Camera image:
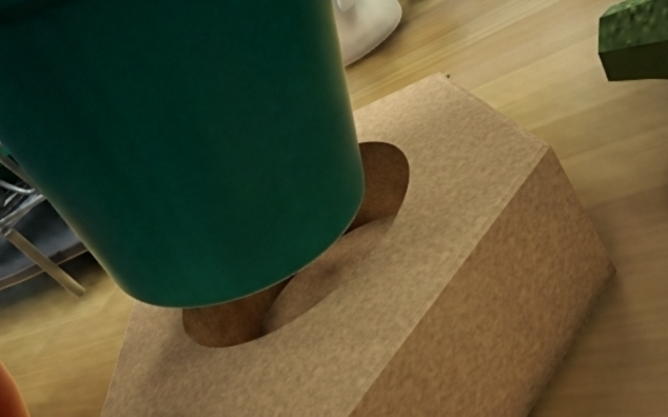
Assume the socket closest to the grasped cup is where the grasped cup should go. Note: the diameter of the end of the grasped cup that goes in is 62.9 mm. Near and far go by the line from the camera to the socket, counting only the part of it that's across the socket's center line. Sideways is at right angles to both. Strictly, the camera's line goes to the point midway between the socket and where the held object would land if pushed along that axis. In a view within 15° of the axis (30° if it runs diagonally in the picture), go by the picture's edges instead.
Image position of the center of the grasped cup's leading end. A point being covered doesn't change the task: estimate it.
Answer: (242, 221)
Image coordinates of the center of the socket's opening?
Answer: (289, 232)
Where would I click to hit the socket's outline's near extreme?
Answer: (341, 284)
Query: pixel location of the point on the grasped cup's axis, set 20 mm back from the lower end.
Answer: (208, 145)
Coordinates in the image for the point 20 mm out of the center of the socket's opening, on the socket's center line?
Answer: (236, 171)
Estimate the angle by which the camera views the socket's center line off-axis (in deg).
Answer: 65
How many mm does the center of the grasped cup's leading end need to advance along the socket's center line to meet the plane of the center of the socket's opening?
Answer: 10.5 mm
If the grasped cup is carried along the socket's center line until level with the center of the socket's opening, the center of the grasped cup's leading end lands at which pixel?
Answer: (270, 252)
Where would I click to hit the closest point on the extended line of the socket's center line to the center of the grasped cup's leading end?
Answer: (262, 201)
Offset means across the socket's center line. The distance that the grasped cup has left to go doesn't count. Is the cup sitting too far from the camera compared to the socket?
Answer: No
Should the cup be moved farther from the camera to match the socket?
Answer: Yes
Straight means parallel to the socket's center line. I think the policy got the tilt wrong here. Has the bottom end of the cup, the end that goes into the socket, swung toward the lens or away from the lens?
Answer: away
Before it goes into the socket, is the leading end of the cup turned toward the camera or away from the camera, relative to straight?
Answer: away
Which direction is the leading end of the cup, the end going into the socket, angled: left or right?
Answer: left
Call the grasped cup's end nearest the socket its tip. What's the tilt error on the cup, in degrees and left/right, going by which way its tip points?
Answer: 16° left
